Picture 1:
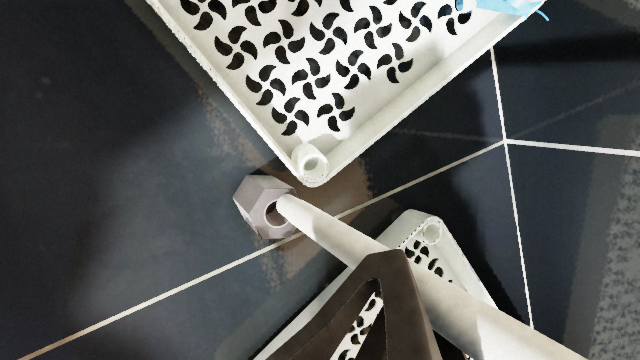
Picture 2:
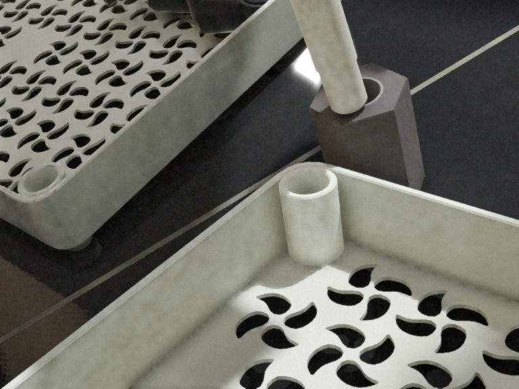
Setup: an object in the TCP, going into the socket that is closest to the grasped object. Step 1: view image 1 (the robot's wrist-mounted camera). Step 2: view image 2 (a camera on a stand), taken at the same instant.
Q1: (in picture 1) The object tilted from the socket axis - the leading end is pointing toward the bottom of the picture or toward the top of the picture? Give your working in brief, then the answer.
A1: Leading end at [285, 204]
50 mm back along its center line: [325, 229]
If it were straight, that would be at [319, 227]
The difference has a component of 3.0 px toward the bottom of the picture
At about 2.02 px/mm, that's 3.0 / 2.02 = 1.5 mm
Its back end leans asin(1.5 / 50) = 2° that way, so its leading end points toward the top of the picture
Final answer: Up
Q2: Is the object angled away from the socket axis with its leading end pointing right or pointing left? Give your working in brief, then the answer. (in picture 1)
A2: Leading end at [285, 204]
50 mm back along its center line: [325, 229]
If it were straight, that would be at [319, 227]
The difference has a component of 6.1 px right
At about 1.94 px/mm, that's 6.1 / 1.94 = 3.1 mm
Its back end leans asin(3.1 / 50) = 4° that way, so its leading end points left
Final answer: Left
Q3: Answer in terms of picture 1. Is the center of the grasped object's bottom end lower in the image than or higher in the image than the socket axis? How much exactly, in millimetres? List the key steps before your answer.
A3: Leading end at [285, 204], socket at [278, 213]
Gap along the axis ≈ 0.8 mm
Pushed straight in, it lands at [285, 203]
Its miss has a component of 8.8 px toward the top of the picture
Scale that way ≈ 1.65 px/mm
Offset = 8.8 / 1.65 = 5.3 mm
Final answer: Higher, 5.3 mm
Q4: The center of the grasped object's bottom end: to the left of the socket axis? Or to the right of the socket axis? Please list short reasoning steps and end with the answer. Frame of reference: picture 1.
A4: Leading end at [285, 204], socket at [278, 213]
Gap along the axis ≈ 0.8 mm
Pushed straight in, it lands at [285, 203]
Its miss has a component of 7.5 px right
Scale that way ≈ 1.63 px/mm
Offset = 7.5 / 1.63 = 4.6 mm
Final answer: Right
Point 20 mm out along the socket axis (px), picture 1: [289, 222]
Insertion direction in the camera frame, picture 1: [-0.40, -0.17, 0.90]
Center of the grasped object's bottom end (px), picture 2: [349, 103]
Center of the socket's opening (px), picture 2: [357, 92]
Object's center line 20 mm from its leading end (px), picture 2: [333, 55]
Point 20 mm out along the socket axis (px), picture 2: [346, 43]
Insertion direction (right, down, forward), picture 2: [0.27, 0.71, 0.66]
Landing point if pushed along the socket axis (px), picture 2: [349, 105]
